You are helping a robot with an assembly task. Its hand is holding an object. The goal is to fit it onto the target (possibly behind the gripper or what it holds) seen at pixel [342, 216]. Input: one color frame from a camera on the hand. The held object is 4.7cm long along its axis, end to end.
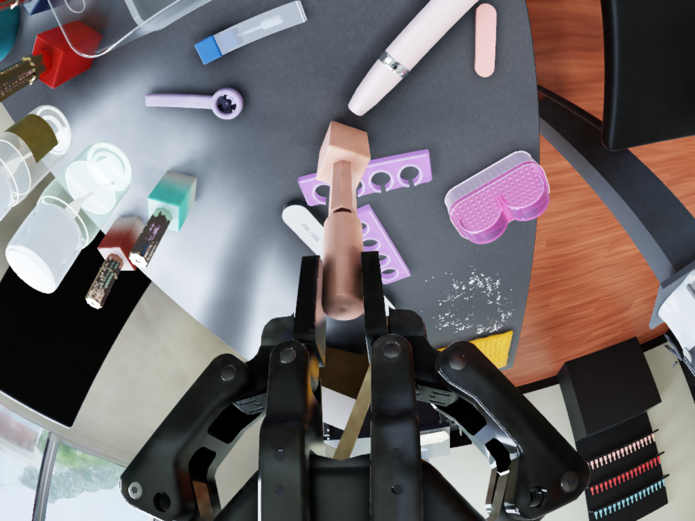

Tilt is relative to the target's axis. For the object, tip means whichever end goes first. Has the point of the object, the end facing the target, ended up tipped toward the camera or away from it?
Away from it

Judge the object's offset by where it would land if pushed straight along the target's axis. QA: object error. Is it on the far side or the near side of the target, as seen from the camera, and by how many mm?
Far side, 2 mm

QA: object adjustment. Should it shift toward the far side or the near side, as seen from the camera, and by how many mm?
Near side, 2 mm
